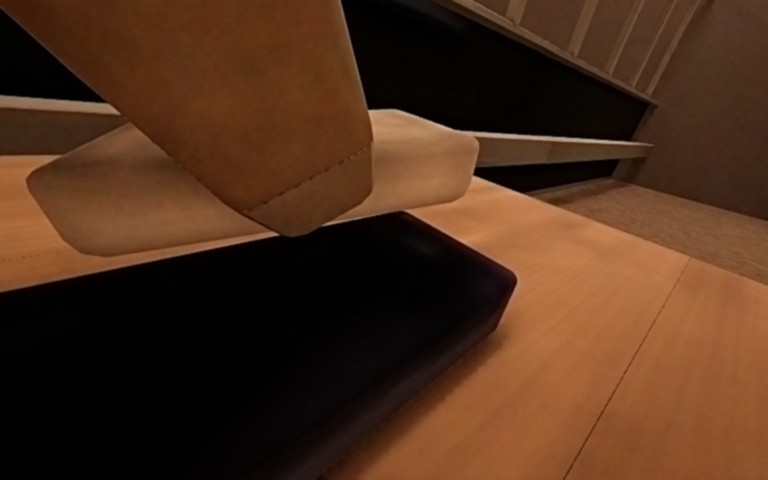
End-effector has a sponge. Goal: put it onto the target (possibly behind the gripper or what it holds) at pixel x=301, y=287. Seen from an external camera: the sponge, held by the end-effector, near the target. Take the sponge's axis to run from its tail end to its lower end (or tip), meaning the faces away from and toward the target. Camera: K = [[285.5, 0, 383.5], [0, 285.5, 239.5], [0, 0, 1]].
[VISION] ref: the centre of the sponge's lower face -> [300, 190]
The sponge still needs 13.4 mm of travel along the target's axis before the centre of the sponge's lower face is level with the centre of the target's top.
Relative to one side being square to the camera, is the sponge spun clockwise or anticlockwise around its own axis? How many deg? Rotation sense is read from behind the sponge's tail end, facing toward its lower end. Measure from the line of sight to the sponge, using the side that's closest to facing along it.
4° anticlockwise
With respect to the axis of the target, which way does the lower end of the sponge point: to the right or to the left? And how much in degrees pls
8° right
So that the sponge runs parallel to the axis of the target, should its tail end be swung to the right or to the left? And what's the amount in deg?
8° right
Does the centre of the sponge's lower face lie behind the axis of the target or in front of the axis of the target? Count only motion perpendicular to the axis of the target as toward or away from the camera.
behind
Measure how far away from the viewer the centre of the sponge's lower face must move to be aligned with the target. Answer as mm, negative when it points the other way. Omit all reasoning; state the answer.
-35.2
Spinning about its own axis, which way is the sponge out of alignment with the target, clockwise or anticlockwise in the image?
It's out clockwise.
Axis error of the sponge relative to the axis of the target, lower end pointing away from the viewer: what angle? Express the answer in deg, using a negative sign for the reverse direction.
2
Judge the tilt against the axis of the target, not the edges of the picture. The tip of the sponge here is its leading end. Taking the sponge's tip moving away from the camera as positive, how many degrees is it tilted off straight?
2°
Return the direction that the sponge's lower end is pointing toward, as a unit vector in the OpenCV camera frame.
[-0.02, 0.85, 0.53]
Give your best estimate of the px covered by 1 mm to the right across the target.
4.1
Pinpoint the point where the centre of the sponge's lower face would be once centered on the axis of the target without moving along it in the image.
[301, 241]
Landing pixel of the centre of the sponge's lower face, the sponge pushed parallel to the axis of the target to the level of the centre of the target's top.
[299, 226]
